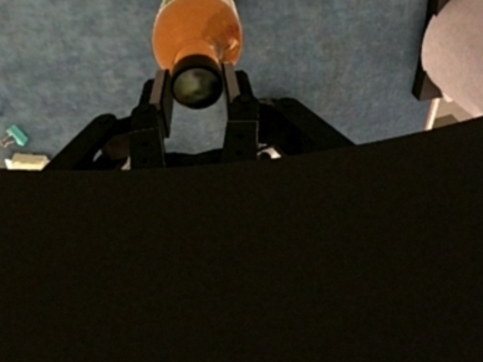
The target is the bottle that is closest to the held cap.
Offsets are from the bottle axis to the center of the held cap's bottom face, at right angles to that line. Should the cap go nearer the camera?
Yes
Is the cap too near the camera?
No
